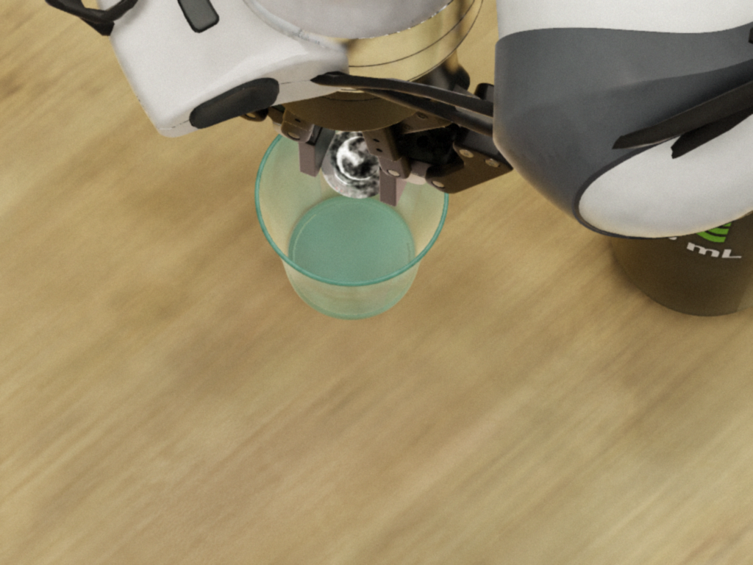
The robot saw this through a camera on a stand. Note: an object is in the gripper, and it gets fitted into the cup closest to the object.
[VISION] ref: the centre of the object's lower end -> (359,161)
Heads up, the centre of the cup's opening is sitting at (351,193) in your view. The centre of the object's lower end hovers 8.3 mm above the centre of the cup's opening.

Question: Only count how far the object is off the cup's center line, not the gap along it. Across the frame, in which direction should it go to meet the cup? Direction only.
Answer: left

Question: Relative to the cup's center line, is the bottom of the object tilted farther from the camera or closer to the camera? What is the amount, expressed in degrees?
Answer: 0°

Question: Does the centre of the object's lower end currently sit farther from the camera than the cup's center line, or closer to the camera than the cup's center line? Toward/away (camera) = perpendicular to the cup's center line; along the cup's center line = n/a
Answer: farther

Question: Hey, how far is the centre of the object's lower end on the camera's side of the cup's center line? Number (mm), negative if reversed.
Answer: -10.4

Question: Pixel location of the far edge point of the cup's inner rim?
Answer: (352,106)

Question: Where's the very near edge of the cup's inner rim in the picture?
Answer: (351,281)

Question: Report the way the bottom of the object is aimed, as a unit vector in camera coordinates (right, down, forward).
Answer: [0.01, 0.31, 0.95]

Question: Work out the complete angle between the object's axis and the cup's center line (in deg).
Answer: 1
